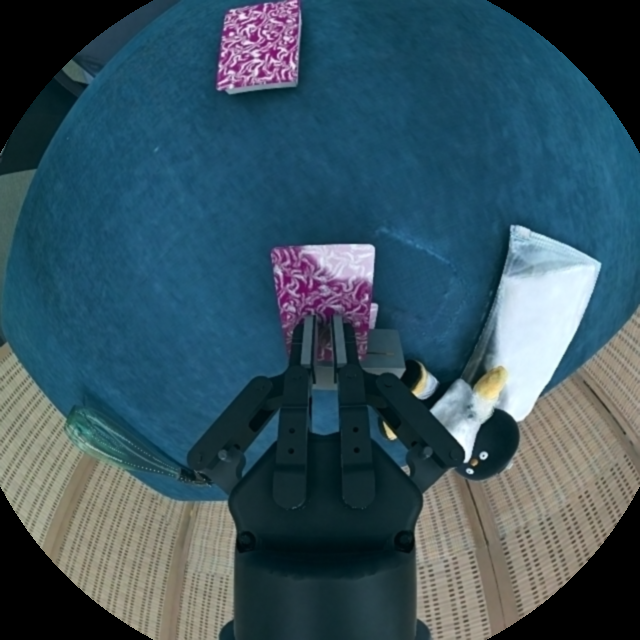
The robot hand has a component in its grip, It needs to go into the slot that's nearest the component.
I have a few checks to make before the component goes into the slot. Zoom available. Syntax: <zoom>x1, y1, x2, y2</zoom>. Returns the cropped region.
<zoom>230, 210, 460, 440</zoom>
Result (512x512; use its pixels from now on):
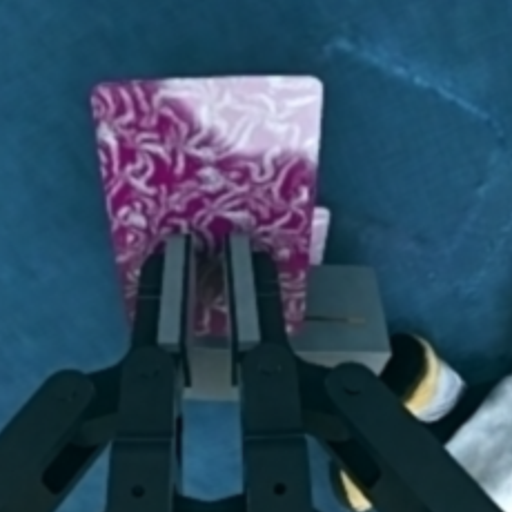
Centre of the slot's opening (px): [268, 316]
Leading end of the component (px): [215, 336]
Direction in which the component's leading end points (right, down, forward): [0.04, 0.80, 0.60]
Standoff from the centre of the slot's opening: 3 mm
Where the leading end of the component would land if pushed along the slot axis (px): [214, 341]
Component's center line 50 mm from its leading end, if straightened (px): [226, 232]
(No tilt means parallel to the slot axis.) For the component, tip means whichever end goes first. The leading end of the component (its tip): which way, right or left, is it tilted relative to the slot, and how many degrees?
Right, 7°
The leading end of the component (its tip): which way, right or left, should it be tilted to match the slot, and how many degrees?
Left, 7°
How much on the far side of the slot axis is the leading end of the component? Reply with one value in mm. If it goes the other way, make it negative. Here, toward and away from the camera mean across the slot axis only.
-14
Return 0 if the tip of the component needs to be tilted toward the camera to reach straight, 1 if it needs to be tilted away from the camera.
1
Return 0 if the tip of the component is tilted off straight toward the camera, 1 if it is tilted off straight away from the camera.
0
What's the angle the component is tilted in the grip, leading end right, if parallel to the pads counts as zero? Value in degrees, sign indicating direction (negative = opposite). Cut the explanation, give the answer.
0
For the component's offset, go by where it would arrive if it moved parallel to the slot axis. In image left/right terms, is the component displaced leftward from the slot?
Yes
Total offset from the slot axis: 22 mm
